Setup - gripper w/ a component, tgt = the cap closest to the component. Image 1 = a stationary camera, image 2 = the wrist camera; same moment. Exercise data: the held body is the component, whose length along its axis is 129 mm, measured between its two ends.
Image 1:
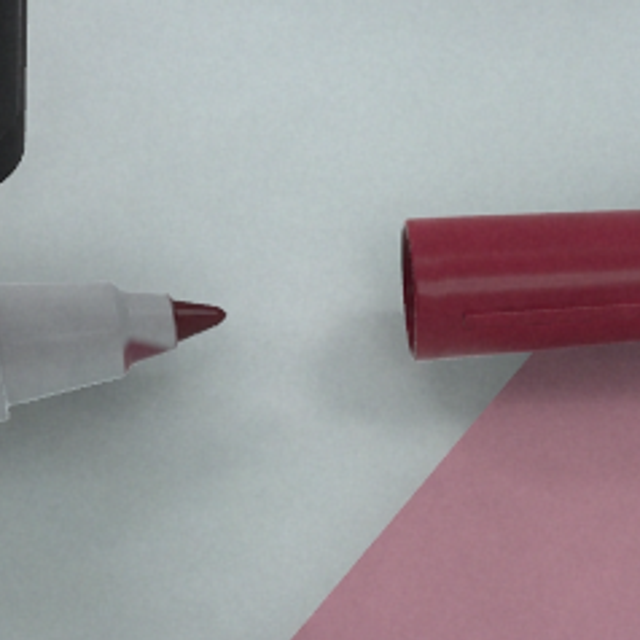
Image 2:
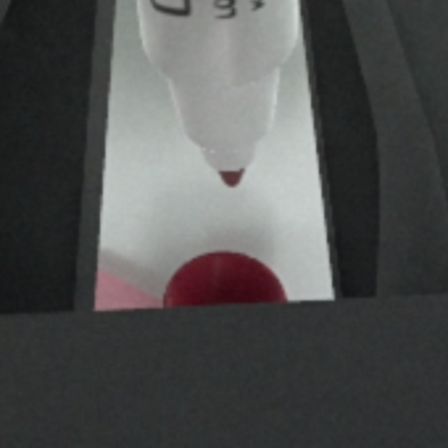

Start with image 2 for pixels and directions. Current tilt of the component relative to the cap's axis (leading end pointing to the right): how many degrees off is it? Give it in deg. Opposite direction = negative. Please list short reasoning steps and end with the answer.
Leading end at x=232, y=185
20 mm back along its center line: x=223, y=66
If it were straight, that would be at x=242, y=63
The difference has a component of 18.6 px to the left
At about 9.31 px/mm, that's 18.6 / 9.31 = 2.0 mm
Its rear end leans asin(2.0 / 20) = 6° that way, so its leading end points to the right
Answer: +6

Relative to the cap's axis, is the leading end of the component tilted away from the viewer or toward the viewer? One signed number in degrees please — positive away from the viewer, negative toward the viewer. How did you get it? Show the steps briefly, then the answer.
If it were straight, the component would be seen about 39° from end-on
It's seen about 38° from end-on
Its rear end leans 39 - 38 = 1° toward the viewer, so its leading end points away from the viewer
Answer: +1

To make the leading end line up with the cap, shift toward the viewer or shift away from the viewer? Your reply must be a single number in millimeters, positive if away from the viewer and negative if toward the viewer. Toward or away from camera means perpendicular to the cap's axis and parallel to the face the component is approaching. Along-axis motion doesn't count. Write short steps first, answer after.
Image 2: leading end at x=232, y=185, cap at x=225, y=303
Image 1: leading end at x=228, y=314, cap at x=408, y=290
Let g be the gap along the axis, d the offset away from image 2's camera, and s the offset to the right in image 2
s ≈ -0.2 mm
In image 2 it looks 12.8 mm out along the axis: 0.57 g + 0.82 d = 12.8
In image 1 it looks 19.7 mm out along the axis: 1.0 g + 0.07 d + 0.05 s = 19.7
Solving: g = 19.6 mm, d = 2.0 mm
Answer: -2.0
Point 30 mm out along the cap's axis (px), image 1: x=132, y=308
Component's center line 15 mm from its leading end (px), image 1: x=91, y=332
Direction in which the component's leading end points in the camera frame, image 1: [0.98, -0.14, 0.14]
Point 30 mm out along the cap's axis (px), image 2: x=238, y=138
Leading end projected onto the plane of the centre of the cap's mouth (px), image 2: x=224, y=289
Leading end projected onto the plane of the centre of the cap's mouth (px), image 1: x=408, y=302
